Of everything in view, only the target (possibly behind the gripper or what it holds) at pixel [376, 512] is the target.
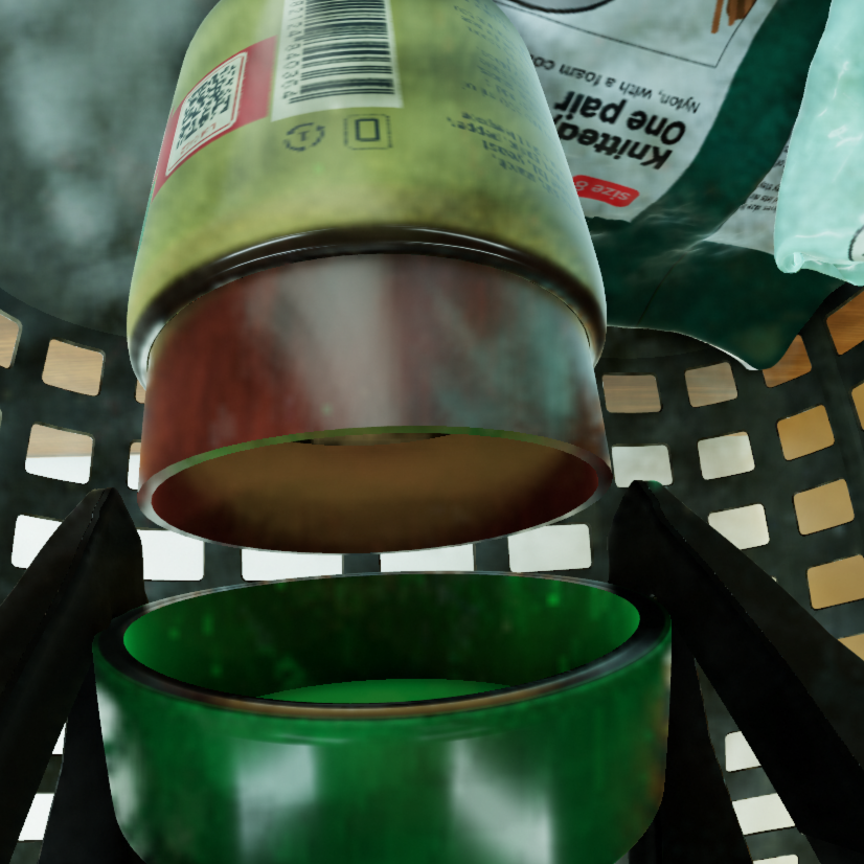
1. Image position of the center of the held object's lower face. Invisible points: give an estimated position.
[381, 615]
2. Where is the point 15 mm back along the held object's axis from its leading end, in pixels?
[386, 731]
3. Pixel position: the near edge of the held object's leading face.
[385, 719]
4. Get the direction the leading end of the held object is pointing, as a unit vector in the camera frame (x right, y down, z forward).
[-0.04, -1.00, 0.05]
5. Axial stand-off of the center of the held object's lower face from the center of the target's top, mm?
13 mm
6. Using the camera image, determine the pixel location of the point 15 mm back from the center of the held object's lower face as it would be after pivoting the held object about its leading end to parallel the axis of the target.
[387, 741]
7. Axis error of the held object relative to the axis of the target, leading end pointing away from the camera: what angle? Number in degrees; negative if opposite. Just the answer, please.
-18
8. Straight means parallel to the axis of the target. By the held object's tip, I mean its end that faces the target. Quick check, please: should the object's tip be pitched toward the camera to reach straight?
No
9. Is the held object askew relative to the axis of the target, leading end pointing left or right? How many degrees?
0°
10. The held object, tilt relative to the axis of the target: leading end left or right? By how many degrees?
0°
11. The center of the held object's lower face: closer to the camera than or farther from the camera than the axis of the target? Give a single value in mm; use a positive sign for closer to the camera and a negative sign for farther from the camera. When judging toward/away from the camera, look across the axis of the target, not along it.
2
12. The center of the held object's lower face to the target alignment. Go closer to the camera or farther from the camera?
farther
